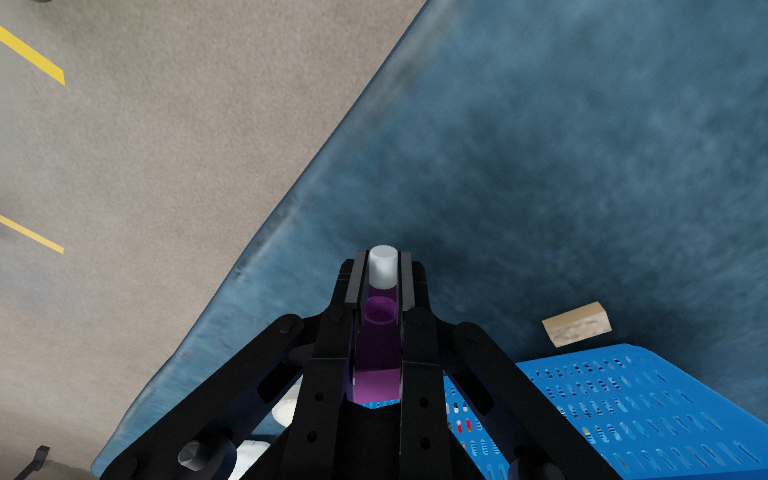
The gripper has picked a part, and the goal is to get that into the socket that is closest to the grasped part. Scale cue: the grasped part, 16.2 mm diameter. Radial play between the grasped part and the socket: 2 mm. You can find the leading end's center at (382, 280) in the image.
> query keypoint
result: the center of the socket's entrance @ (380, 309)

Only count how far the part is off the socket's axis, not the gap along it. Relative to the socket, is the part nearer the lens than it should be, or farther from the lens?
Nearer
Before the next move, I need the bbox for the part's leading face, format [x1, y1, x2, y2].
[368, 271, 397, 289]
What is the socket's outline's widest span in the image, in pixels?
33 px
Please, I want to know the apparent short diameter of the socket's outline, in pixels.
24 px
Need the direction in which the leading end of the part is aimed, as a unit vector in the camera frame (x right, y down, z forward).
[-0.04, 0.88, 0.48]
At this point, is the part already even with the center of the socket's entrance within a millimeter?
No
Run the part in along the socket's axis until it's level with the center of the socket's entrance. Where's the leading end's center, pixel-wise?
(380, 312)
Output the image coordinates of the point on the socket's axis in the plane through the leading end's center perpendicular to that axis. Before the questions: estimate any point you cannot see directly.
(382, 277)
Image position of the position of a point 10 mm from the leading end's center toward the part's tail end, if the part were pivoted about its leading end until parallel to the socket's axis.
(384, 265)
